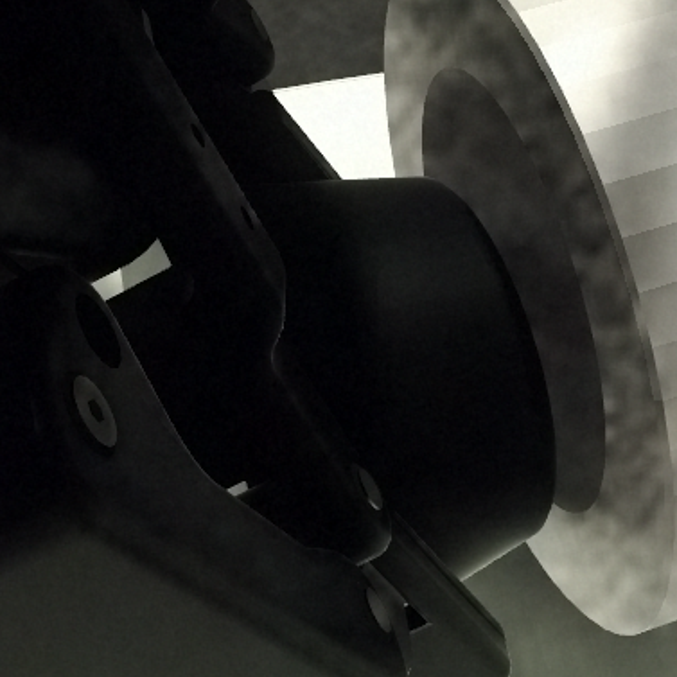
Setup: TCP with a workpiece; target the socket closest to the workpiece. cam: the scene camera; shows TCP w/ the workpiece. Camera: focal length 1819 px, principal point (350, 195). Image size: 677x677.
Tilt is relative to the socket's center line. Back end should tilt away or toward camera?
away

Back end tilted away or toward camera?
toward

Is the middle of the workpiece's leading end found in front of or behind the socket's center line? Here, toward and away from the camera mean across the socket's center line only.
Behind

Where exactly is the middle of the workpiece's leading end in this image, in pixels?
(476, 354)

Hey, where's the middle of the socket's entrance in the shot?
(505, 290)

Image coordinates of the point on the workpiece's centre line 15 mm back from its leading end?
(366, 388)

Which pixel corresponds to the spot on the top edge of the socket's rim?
(437, 72)

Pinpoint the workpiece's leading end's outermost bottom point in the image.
(532, 535)

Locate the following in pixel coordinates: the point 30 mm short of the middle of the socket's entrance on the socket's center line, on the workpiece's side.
(277, 358)

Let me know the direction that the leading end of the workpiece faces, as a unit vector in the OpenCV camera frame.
[0.93, -0.26, 0.26]

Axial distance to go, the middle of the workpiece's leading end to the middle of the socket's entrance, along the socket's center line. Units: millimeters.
4.7 mm

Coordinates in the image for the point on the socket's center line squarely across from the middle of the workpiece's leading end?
(470, 300)

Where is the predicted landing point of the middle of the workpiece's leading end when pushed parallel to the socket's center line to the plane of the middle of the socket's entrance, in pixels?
(511, 343)
